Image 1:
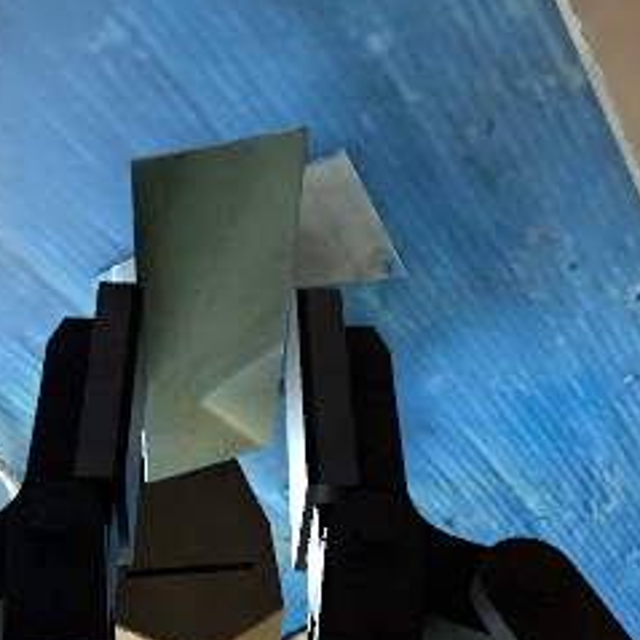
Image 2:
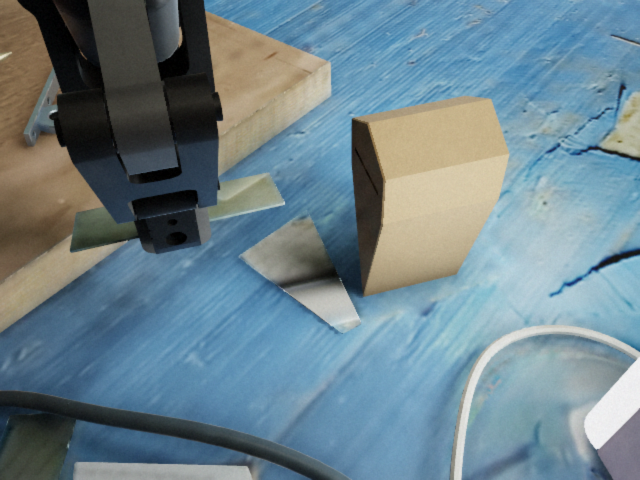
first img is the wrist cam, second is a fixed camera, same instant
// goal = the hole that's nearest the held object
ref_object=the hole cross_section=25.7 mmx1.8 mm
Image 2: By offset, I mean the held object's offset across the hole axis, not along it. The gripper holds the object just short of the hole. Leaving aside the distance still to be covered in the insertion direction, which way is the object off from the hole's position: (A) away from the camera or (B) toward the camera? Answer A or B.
A
